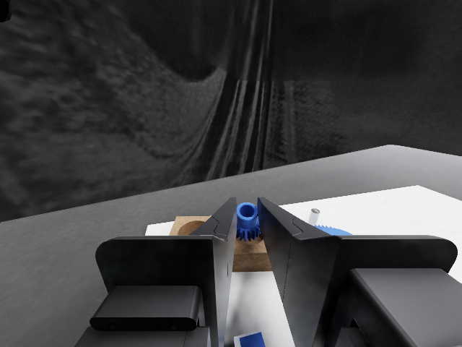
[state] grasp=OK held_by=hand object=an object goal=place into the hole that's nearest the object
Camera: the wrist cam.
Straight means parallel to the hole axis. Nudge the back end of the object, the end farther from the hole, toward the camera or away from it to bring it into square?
Away from it
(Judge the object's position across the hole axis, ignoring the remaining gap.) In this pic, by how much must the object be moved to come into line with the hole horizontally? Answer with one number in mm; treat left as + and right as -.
-1.9 mm
